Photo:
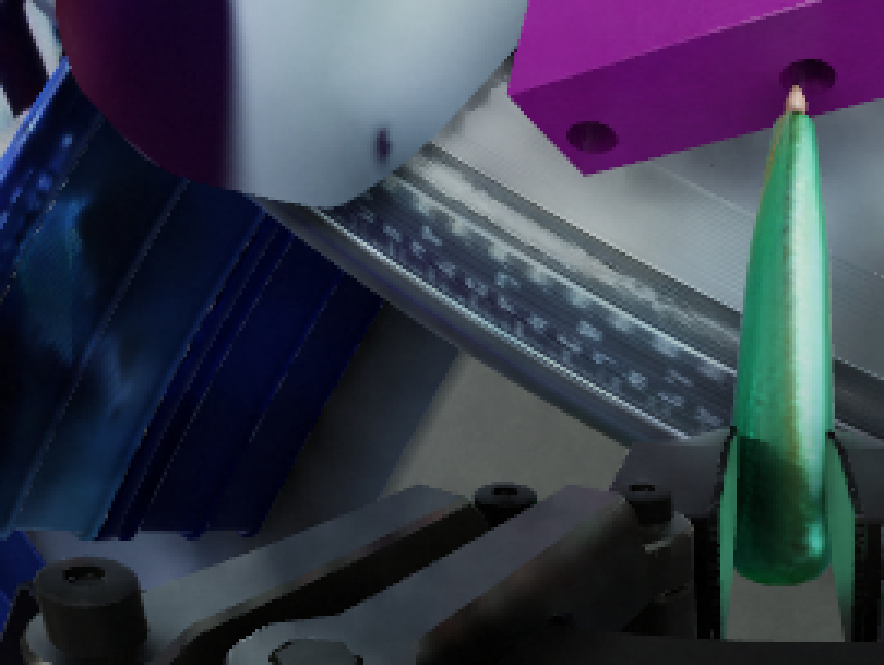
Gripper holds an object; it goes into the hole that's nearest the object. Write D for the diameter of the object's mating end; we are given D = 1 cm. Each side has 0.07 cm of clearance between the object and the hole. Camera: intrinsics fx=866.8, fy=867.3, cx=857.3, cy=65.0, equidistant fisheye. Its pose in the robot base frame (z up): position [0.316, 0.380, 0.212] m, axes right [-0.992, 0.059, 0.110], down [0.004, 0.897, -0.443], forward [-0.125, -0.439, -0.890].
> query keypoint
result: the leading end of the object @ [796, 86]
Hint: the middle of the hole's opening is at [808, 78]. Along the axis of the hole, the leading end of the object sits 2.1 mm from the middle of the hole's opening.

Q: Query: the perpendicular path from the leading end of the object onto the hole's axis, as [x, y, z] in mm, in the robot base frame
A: [-2.5, 0.0, 0.1]
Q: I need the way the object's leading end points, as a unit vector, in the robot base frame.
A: [-0.07, -0.99, -0.14]
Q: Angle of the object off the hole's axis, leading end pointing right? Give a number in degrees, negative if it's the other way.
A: +5
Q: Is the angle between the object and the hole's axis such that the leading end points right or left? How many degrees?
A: right, 5 deg
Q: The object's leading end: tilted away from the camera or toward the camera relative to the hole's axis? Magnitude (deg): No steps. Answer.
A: toward, 7 deg
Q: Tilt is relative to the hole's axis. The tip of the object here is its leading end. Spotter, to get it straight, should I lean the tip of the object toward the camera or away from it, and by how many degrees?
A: Away from the camera, 7°
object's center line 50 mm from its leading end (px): [786, 325]
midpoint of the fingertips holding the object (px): [780, 443]
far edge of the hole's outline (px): [809, 96]
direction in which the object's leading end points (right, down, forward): [0.00, -0.82, 0.57]
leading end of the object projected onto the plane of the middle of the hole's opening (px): [796, 78]
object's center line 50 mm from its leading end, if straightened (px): [809, 312]
